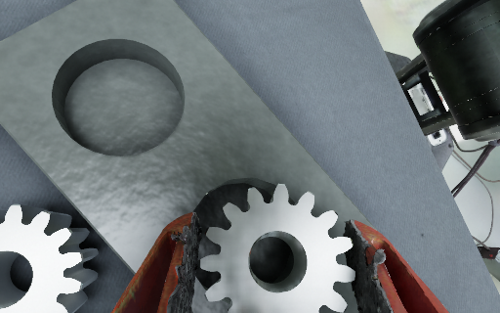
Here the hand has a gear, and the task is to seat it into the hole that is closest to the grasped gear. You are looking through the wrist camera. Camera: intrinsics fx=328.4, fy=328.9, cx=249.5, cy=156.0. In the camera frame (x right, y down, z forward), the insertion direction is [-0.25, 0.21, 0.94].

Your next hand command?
Swing the gear's back end 15° farther from the camera, pivoting on its leading end. Move the gear 0.0054 m up in the image and 0.0072 m closer to the camera. Then push it straight in.
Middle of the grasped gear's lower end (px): (271, 259)
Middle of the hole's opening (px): (249, 239)
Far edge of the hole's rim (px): (306, 250)
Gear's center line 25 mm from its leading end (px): (277, 261)
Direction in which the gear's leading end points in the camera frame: [0.00, 0.28, 0.96]
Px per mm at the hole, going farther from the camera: 2.7
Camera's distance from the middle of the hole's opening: 12.3 cm
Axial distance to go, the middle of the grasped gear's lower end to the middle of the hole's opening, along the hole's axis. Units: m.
Unclear when looking along the axis: about 0.0010 to 0.0140 m. A side view would help.
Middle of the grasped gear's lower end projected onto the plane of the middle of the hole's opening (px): (265, 257)
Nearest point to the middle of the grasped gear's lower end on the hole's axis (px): (254, 239)
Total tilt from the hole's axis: 15°
